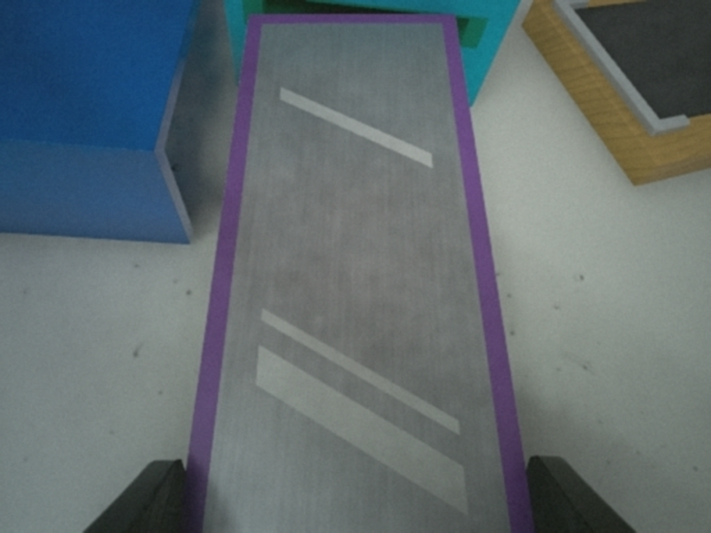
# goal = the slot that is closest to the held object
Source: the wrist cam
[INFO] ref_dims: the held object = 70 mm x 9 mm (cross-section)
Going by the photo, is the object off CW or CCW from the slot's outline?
It's off 7° CCW.

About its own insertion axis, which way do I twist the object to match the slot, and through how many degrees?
Clockwise, through 7 degrees.

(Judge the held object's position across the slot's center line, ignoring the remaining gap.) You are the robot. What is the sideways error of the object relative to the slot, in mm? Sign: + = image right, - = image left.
-5 mm

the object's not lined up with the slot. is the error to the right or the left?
to the left
